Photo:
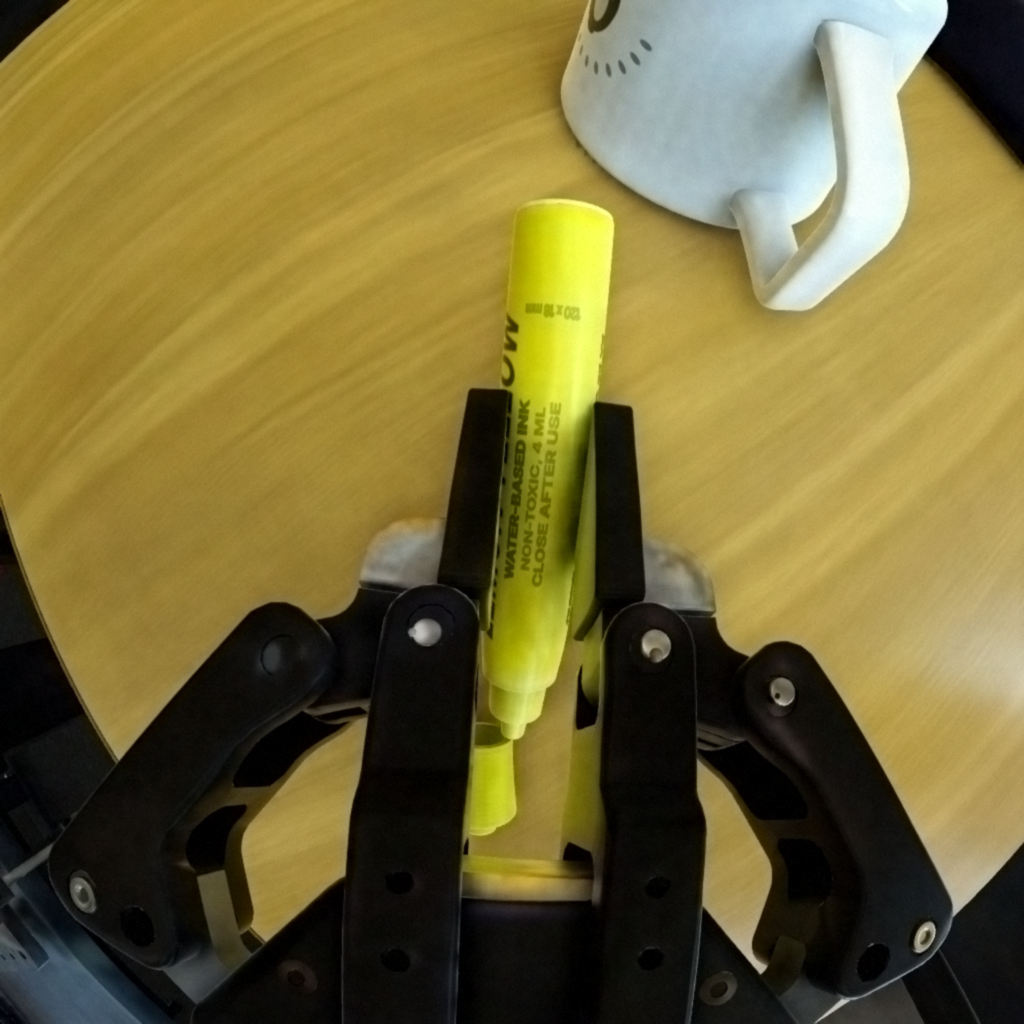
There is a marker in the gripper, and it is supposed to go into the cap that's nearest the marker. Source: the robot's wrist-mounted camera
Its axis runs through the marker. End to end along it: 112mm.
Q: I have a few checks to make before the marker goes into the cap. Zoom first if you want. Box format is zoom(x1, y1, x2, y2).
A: zoom(420, 610, 630, 820)
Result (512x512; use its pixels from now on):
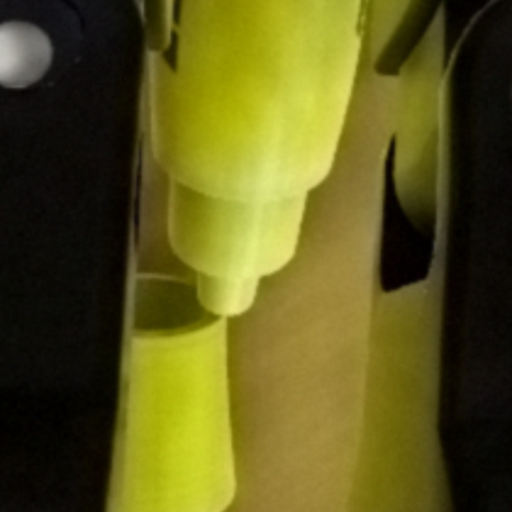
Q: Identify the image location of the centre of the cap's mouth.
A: x=146, y=303
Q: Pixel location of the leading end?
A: x=223, y=314
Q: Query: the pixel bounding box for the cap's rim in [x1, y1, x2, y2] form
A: [81, 278, 211, 330]
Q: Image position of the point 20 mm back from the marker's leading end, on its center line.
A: x=243, y=143
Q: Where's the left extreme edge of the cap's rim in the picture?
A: x=81, y=300
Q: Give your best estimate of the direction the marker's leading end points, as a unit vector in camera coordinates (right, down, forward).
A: [-0.09, 0.96, 0.26]
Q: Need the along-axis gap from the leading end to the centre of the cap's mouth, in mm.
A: 0.6
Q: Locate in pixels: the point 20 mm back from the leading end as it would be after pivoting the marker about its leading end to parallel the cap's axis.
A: x=229, y=118
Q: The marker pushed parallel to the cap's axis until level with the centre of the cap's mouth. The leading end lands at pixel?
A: x=223, y=319
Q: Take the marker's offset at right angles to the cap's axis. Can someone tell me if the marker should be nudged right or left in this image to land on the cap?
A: It should be nudged left.
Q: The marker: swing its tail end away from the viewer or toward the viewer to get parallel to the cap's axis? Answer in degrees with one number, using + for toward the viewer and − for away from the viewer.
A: -15
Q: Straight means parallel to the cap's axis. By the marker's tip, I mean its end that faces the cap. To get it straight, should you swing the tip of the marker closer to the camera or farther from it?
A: closer
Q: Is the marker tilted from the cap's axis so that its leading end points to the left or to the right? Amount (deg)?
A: 3° left
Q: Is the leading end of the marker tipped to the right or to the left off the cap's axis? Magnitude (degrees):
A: 3° left
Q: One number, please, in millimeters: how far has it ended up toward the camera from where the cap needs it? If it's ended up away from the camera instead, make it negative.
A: +3.4 mm
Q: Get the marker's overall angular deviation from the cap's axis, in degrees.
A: 16
